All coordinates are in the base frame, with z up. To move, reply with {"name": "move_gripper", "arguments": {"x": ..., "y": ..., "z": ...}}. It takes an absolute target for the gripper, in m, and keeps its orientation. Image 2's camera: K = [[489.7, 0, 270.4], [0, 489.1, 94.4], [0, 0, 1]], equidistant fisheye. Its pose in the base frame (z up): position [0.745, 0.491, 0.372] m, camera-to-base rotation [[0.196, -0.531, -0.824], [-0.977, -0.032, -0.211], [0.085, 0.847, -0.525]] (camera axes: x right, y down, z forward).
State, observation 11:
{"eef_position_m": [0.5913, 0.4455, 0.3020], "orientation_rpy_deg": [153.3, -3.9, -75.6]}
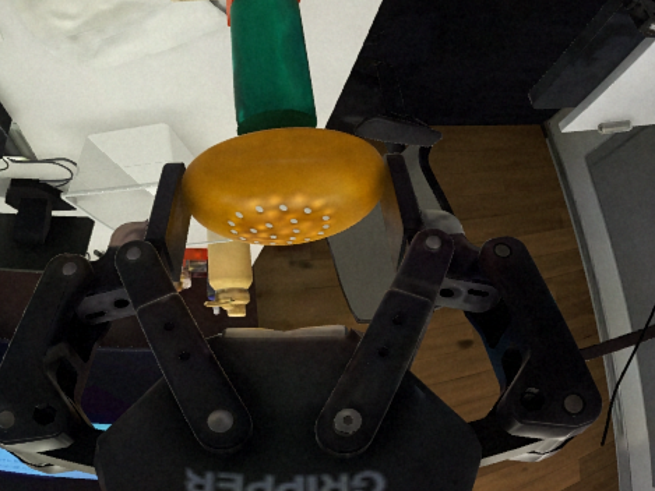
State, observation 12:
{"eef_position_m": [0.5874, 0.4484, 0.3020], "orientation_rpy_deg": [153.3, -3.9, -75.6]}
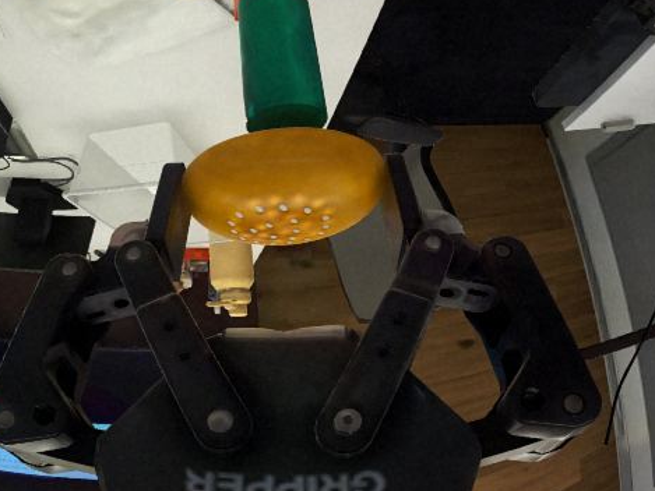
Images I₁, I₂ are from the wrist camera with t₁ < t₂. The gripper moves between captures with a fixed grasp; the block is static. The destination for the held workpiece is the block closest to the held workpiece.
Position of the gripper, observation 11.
[0.5913, 0.4455, 0.3020]
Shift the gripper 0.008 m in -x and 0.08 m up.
{"name": "move_gripper", "arguments": {"x": 0.5794, "y": 0.4484, "z": 0.3820}}
